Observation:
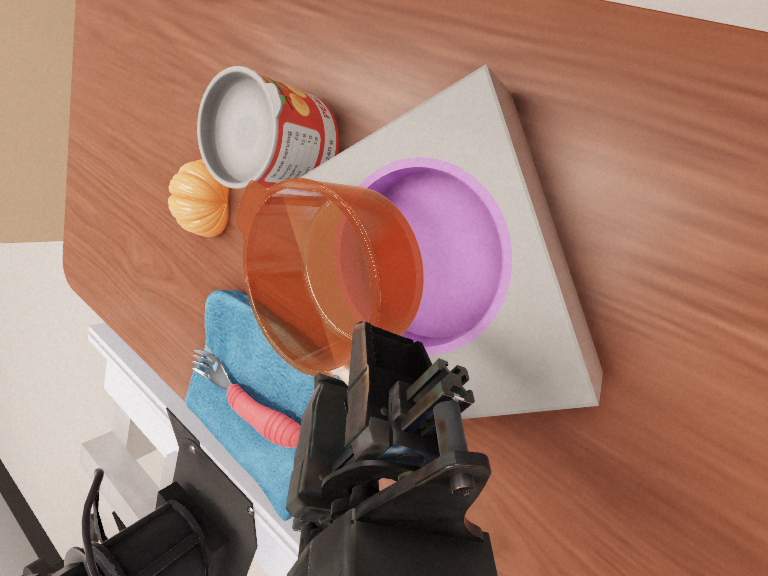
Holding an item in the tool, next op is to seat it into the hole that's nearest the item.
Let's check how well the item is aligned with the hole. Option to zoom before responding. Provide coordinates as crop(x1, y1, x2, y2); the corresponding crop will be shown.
crop(200, 100, 570, 470)
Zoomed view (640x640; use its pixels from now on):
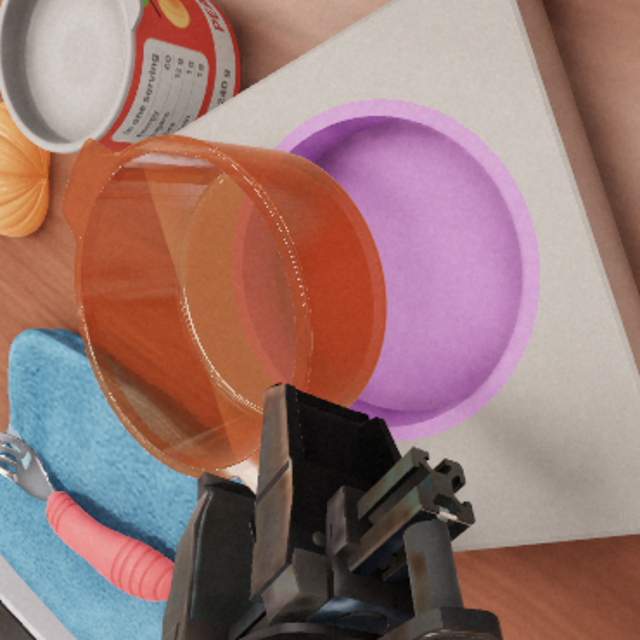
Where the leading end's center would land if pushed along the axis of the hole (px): (284, 290)
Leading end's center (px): (273, 292)
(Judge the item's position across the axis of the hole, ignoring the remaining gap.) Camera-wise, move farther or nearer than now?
Nearer
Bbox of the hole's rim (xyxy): [243, 116, 522, 426]
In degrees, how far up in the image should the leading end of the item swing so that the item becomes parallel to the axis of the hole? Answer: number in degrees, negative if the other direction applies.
-1
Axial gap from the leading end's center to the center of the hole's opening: 0.0058 m
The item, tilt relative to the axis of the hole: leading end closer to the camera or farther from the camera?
Closer
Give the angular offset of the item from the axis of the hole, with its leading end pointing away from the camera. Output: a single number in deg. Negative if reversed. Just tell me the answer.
-8
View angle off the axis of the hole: 27 degrees
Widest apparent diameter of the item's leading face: 276 px
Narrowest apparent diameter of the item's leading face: 203 px
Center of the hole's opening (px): (366, 276)
